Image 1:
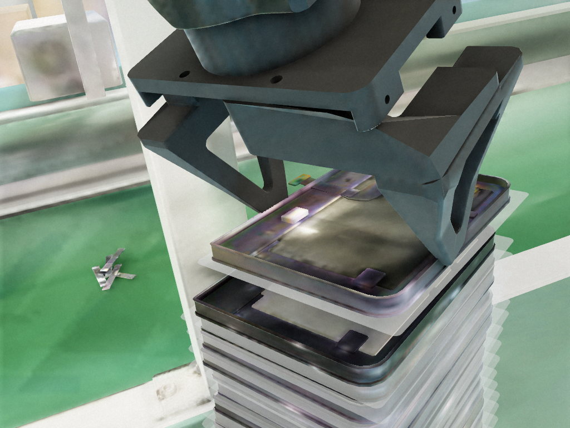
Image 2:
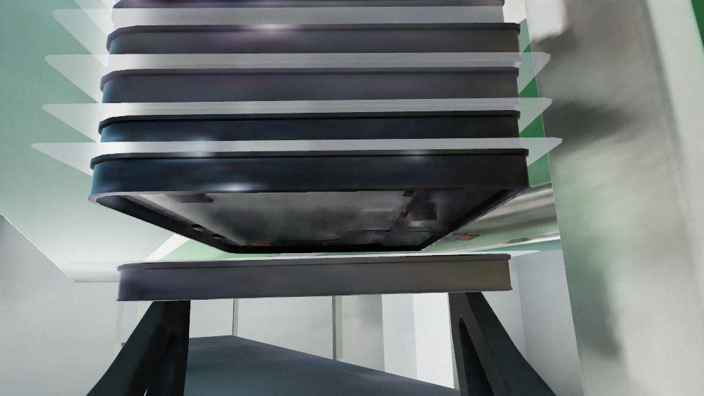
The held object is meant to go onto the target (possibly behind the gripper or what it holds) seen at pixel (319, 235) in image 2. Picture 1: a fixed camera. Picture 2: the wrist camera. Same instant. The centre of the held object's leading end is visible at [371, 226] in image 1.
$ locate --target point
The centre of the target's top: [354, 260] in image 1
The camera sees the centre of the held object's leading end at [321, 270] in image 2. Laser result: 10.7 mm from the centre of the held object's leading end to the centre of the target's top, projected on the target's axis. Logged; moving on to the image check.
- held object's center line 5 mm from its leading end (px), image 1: [370, 216]
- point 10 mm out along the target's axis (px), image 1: [353, 241]
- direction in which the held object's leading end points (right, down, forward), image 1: [0.11, 0.90, 0.43]
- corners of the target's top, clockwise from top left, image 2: [59, 195], [538, 185], [422, 251], [229, 255]
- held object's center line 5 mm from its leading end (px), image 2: [321, 284]
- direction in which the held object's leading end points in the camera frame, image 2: [-0.03, -0.98, 0.22]
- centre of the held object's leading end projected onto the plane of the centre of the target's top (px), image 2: [320, 241]
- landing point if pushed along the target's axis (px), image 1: [372, 246]

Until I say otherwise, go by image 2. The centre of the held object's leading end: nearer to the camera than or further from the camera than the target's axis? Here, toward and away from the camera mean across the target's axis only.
further

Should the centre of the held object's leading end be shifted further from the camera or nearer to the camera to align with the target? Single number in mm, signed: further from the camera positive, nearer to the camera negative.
-14.7

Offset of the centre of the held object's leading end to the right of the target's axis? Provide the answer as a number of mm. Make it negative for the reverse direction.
0.3

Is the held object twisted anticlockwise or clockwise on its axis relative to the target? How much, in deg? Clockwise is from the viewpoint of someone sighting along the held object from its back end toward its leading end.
clockwise, 1°

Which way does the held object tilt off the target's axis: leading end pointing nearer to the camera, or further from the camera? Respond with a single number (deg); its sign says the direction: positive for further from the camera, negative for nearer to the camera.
-1

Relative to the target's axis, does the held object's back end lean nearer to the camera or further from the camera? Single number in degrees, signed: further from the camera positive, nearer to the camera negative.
1

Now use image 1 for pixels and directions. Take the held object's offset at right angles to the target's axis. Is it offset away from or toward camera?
Away

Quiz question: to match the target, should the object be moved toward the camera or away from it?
Toward it

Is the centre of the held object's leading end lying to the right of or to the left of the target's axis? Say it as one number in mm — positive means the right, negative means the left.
8.4

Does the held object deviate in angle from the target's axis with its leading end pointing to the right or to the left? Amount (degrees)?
0°
